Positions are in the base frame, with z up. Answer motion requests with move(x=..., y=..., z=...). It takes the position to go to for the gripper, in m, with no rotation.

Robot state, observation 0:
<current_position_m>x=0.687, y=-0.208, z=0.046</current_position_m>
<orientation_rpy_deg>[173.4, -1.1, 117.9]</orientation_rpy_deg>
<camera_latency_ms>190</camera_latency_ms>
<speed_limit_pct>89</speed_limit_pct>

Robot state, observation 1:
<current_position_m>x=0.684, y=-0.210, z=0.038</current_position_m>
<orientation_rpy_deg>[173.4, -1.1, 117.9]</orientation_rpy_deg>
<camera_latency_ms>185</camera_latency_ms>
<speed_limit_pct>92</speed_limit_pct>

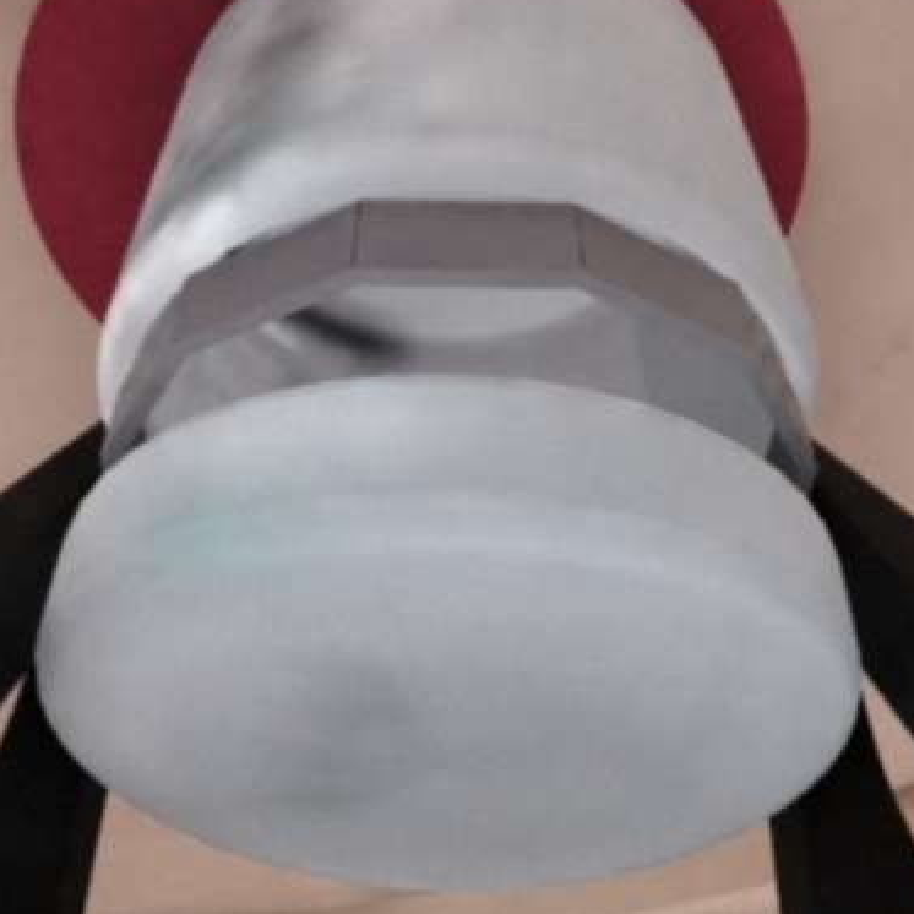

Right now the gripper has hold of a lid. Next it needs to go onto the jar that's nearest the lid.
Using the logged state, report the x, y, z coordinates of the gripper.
x=0.684, y=-0.210, z=0.038

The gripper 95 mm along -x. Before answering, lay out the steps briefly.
Now at x=0.684, y=-0.210, z=0.038
Move by x=-0.095, y=0.000, z=0.000
x: 0.684 - 0.095 = 0.589
y: -0.210 + 0.000 = -0.210
z: 0.038 + 0.000 = 0.038
=> move(x=0.589, y=-0.210, z=0.038)

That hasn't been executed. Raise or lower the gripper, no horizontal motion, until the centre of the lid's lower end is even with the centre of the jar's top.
move(x=0.684, y=-0.210, z=0.033)
